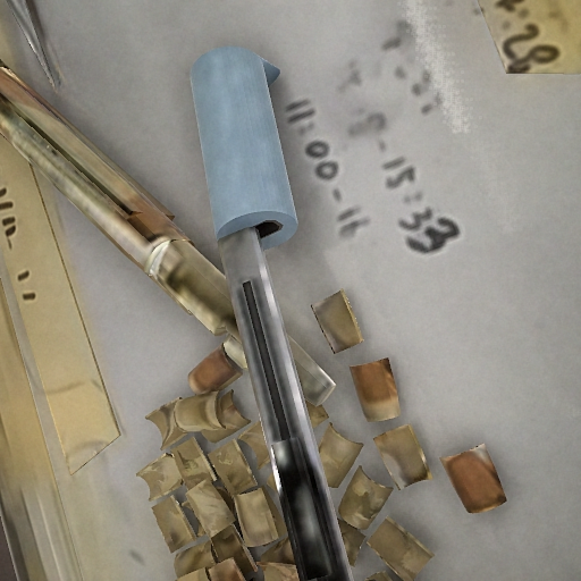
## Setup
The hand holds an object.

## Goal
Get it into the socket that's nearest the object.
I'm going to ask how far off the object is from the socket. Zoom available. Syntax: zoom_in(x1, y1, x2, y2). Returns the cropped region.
zoom_in(100, 200, 290, 390)
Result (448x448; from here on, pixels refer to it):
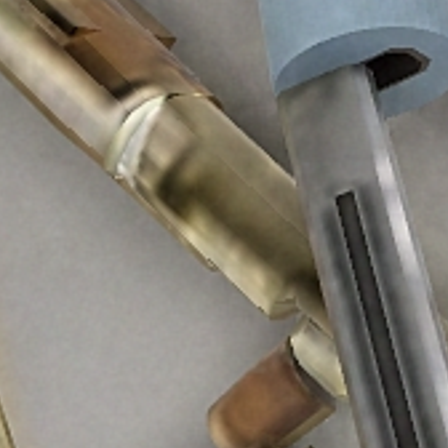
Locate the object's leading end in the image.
(324, 85)
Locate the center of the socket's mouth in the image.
(370, 77)
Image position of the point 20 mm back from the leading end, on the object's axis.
(369, 263)
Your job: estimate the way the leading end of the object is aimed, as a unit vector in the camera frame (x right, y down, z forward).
[-0.25, -0.90, 0.36]
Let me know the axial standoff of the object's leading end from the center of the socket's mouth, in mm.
0.8
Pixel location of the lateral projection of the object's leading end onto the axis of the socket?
(371, 84)
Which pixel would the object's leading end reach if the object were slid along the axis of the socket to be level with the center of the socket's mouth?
(322, 79)
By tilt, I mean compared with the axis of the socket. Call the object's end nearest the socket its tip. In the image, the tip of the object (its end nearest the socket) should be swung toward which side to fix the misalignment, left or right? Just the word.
right
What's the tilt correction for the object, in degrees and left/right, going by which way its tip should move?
4.0° right
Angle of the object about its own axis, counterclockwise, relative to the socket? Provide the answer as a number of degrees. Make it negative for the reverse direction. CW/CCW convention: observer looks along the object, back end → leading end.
-11.5
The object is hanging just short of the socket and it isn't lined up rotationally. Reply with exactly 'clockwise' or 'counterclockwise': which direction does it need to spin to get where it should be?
counterclockwise
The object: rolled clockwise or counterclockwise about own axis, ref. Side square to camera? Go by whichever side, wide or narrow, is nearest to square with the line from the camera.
Counterclockwise
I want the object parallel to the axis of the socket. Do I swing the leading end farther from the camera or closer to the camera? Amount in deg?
1.1° farther
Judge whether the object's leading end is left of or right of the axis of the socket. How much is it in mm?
4.8 mm left
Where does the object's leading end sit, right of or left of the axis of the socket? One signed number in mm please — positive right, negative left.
-4.8
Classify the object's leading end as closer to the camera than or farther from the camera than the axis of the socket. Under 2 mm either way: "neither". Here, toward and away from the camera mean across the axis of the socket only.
neither
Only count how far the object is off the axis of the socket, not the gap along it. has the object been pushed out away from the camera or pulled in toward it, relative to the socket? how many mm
pulled in toward the camera, 1.4 mm
